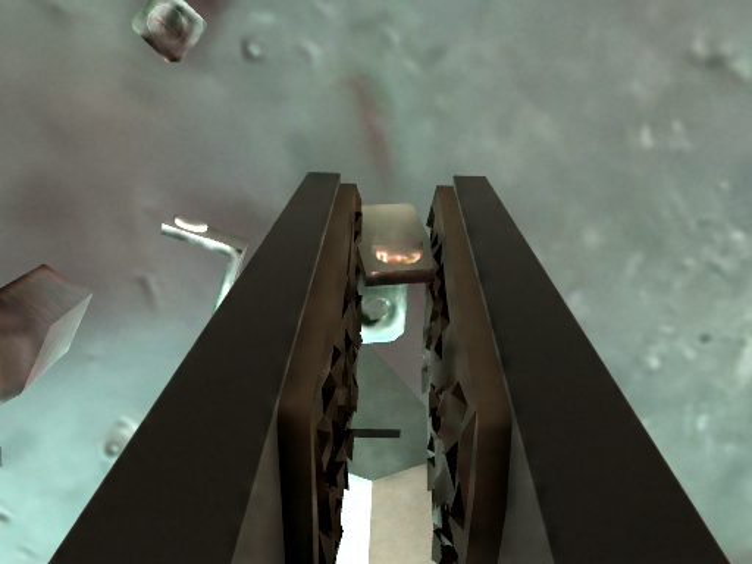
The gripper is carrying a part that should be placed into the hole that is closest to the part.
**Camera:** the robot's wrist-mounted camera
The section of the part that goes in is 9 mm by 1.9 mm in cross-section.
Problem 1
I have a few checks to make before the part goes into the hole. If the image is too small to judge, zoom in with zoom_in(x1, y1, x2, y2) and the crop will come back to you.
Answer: zoom_in(120, 124, 560, 564)
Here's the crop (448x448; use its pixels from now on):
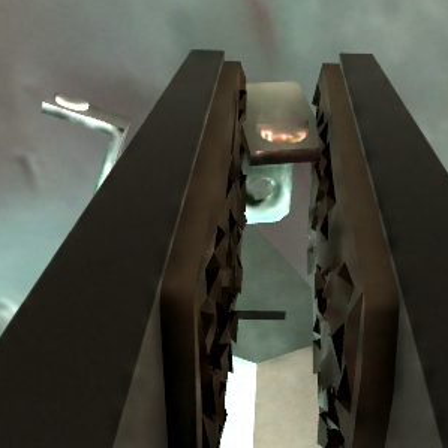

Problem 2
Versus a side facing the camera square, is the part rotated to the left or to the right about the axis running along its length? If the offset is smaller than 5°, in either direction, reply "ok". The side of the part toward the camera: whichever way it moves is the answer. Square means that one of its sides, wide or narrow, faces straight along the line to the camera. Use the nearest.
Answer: right

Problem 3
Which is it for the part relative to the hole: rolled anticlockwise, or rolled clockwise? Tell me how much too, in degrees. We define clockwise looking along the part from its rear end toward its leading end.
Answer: 9° anticlockwise

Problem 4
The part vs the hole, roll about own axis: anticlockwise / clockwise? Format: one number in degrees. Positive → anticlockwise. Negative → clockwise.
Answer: +9

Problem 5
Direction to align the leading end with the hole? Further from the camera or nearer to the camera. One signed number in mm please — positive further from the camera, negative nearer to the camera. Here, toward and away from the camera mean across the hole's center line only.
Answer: -3.4

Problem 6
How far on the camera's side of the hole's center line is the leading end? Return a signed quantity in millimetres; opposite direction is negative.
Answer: -3.4

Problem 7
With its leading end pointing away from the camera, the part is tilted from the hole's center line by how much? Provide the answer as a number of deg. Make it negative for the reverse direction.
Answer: +20

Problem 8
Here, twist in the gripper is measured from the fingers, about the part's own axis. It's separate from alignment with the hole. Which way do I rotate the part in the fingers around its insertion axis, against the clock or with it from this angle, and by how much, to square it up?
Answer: With the clock, 13°

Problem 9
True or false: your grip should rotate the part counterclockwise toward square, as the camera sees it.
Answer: False
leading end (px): (256, 218)
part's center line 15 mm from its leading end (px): (262, 132)
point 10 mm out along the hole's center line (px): (256, 252)
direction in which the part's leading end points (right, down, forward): [-0.06, 0.80, 0.59]
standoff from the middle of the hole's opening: 13.9 mm
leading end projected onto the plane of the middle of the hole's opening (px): (252, 303)
